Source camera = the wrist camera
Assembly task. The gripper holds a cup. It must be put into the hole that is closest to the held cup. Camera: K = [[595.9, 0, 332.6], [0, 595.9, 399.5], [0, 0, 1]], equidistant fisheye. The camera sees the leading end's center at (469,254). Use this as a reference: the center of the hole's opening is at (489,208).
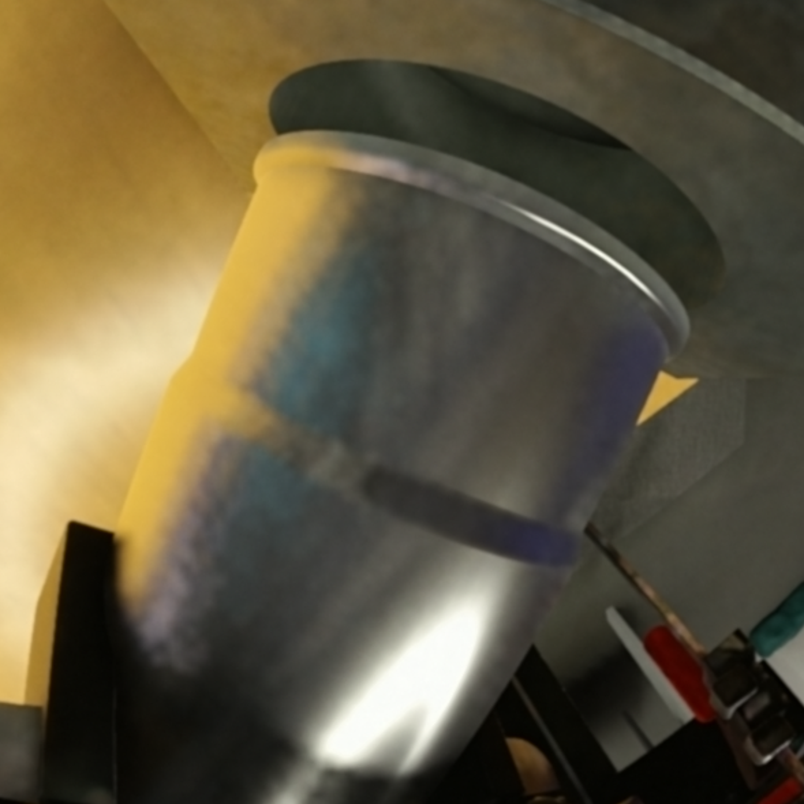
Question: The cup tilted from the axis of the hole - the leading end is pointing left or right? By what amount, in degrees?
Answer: right, 1 degree
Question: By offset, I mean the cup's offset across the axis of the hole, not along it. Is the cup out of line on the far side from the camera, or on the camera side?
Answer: On the far side from the camera, 2.8 mm.
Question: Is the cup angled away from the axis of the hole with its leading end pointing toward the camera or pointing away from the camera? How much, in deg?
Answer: 0 degrees
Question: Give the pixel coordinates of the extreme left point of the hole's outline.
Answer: (274,130)
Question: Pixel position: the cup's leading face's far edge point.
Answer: (454,291)
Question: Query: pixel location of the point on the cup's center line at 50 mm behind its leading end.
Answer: (310,604)
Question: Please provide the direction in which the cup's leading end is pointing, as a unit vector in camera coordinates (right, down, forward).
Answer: [0.41, -0.91, -0.07]
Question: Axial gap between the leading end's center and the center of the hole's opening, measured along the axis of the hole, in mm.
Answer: 5.7 mm
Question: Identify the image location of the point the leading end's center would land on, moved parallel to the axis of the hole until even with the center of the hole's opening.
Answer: (485,215)
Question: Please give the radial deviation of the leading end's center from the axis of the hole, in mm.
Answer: 2.8 mm
